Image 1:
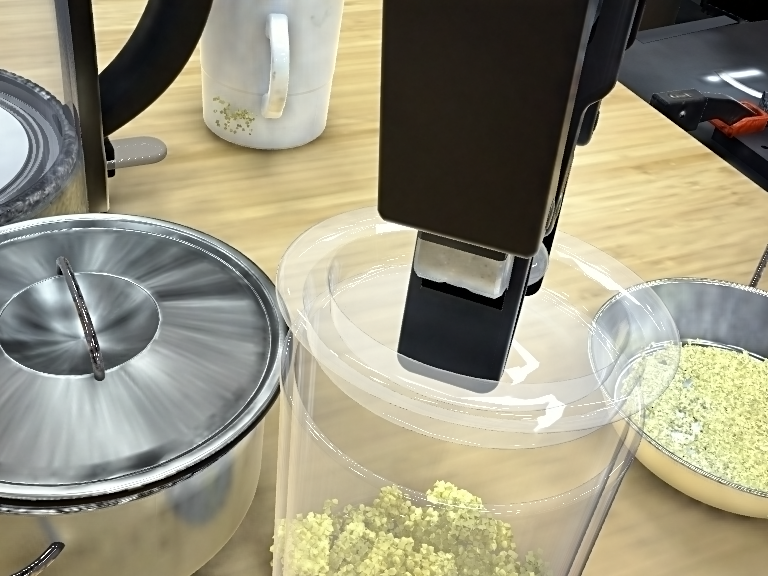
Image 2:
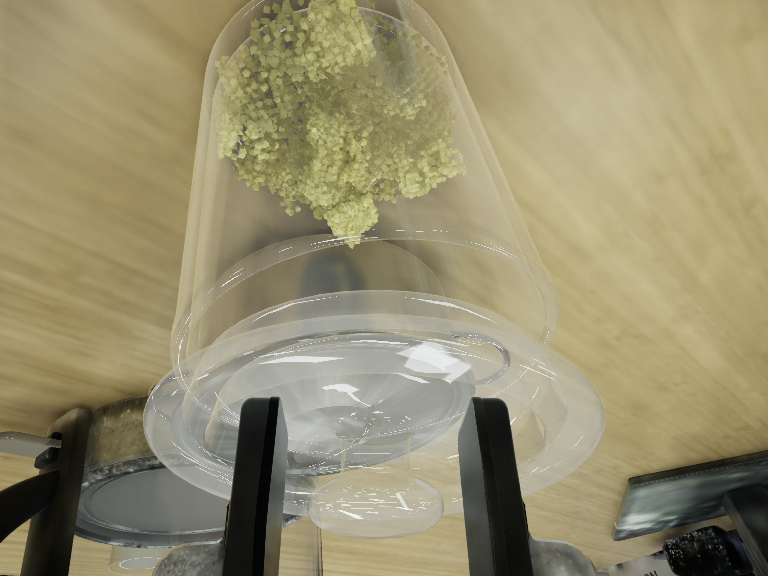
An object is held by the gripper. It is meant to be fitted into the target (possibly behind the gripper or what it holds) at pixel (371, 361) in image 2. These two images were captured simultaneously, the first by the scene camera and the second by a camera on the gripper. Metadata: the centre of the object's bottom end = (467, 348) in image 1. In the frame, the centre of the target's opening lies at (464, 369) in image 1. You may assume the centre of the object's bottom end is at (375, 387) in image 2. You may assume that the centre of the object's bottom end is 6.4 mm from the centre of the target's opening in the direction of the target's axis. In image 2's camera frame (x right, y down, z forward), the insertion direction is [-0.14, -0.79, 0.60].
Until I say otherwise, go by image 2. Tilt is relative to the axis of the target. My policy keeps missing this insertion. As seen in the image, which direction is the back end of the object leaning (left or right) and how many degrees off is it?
Left, 7 degrees
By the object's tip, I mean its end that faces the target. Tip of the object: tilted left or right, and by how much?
Right by 7°
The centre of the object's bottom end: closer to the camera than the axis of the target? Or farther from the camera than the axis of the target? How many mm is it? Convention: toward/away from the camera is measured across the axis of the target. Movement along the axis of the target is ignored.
0.4 mm farther
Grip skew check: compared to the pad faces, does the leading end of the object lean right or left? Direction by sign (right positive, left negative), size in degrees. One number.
0
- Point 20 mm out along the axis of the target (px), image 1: (479, 303)
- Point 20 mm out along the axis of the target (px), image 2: (384, 445)
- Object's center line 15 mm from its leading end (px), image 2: (375, 453)
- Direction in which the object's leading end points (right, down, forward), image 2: [-0.01, -0.80, 0.60]
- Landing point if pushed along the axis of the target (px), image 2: (371, 362)
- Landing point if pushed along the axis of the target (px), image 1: (462, 368)
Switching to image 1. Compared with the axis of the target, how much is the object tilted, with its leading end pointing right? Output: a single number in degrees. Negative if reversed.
0
